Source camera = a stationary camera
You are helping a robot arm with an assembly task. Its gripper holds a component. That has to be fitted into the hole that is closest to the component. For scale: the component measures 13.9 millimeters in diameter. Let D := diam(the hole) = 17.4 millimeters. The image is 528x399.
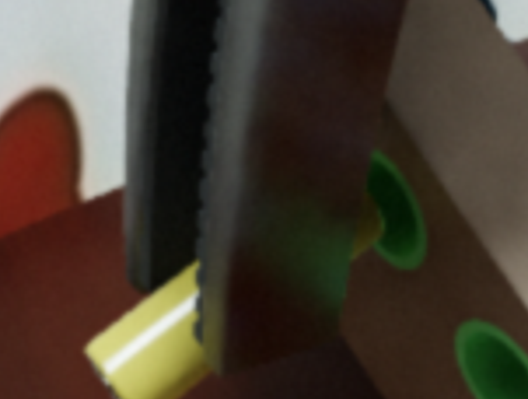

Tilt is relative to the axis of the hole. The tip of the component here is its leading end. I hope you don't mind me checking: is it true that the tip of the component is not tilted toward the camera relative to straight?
No
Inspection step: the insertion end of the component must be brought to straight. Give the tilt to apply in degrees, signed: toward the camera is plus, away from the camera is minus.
-6°
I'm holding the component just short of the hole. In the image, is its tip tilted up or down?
Up
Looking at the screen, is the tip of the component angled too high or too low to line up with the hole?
Too high
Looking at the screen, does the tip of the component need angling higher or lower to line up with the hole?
Lower
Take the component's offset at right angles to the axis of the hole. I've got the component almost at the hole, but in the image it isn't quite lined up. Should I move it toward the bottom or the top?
bottom
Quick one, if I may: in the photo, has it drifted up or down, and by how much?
Up, 3.3 mm
